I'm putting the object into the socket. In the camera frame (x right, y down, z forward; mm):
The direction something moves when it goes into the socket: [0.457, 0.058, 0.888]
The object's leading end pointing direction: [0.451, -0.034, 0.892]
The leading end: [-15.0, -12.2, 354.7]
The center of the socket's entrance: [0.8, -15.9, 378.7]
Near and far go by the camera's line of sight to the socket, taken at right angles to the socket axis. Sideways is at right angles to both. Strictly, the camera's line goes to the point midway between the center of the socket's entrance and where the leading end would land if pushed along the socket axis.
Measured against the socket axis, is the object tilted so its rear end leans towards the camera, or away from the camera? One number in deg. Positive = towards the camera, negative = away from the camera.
1
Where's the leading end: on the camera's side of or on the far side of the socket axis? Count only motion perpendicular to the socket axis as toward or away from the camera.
Far side
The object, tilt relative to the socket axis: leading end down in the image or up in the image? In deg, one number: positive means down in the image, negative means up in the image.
-5
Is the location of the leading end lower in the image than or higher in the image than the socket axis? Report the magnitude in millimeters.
6 mm lower
